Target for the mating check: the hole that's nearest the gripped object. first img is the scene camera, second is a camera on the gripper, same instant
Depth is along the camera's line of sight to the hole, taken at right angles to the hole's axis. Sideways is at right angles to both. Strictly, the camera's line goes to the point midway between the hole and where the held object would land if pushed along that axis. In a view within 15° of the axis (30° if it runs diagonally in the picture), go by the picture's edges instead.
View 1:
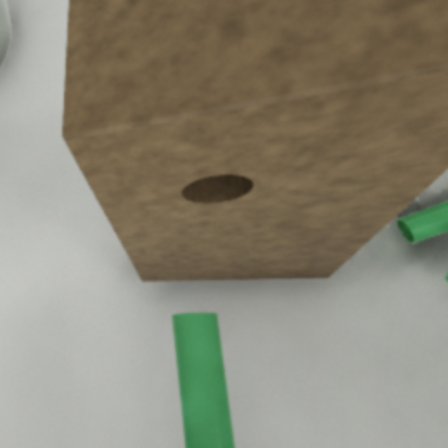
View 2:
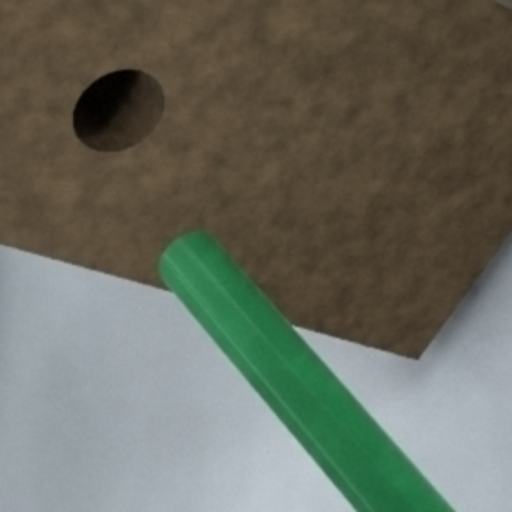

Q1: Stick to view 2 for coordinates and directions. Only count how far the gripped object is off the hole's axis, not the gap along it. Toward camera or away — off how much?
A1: 4 mm away from the camera.
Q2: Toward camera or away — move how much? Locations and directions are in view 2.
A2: 4 mm toward the camera.
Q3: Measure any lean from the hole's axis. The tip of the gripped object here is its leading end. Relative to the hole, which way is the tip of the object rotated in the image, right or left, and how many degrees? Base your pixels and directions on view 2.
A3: Left, 5 degrees
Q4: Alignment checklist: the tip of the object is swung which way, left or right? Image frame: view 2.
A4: left
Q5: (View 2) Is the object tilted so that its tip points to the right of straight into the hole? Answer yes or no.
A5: no
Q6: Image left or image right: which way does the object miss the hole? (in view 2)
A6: Image left
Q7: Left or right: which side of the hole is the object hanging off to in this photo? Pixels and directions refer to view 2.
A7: left
